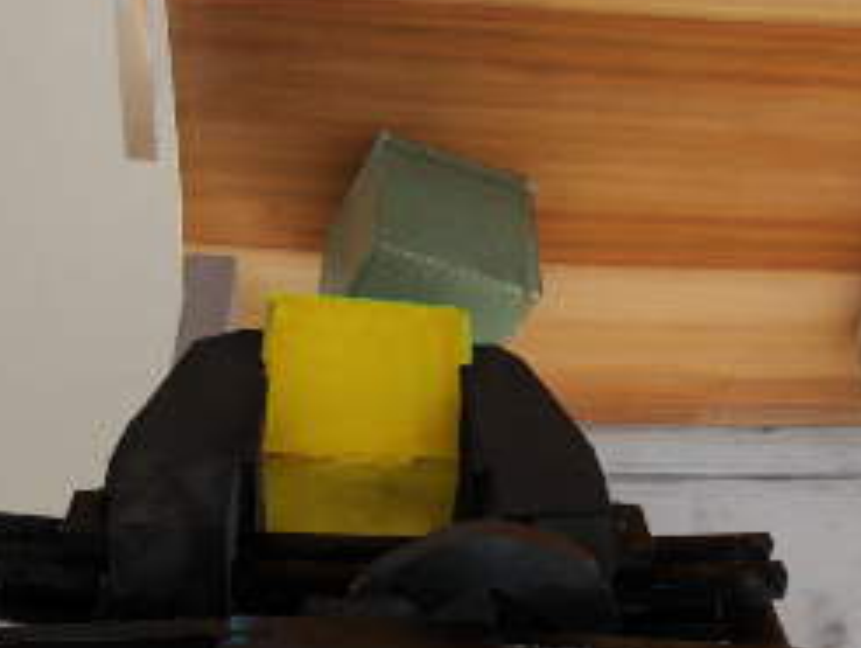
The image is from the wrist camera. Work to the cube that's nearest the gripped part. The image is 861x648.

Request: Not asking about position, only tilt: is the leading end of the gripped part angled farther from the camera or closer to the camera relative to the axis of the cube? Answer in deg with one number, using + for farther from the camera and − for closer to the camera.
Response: 0

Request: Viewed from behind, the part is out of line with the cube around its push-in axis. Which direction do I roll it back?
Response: Clockwise

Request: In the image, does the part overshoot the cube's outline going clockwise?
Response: No.

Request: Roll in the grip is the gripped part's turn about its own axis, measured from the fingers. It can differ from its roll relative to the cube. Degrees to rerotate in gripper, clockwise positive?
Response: -5°

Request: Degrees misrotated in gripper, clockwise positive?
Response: +5°

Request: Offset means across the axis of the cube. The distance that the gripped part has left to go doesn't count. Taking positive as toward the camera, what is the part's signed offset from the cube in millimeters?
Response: +16 mm

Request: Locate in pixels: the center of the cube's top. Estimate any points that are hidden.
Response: (425, 327)

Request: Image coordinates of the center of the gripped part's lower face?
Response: (358, 360)

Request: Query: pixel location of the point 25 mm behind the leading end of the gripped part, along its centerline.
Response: (355, 499)

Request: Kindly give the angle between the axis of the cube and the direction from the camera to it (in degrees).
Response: 48°

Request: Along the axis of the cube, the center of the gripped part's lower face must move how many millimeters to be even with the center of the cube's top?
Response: 22 mm

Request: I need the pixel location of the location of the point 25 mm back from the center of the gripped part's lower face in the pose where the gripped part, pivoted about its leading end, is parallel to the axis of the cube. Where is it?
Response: (351, 498)

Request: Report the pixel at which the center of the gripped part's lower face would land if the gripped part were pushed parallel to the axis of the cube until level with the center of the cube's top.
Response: (362, 257)

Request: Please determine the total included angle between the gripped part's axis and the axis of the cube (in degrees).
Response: 1°
